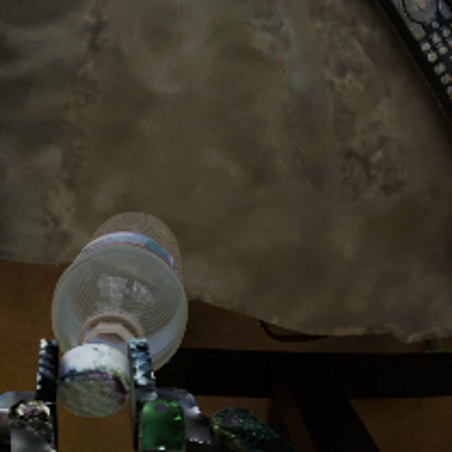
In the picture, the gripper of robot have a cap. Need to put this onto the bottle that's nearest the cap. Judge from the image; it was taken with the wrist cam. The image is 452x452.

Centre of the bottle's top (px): (108, 353)
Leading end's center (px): (94, 372)
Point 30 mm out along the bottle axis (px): (100, 385)
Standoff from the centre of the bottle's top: 23 mm
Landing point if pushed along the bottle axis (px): (101, 348)
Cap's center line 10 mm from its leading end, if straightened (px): (90, 384)
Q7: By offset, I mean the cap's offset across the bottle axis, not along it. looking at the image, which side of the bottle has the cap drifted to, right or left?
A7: left
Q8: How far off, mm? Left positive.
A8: 3 mm
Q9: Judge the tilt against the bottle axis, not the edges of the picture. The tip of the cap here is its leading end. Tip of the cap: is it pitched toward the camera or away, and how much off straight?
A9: Toward, 17°
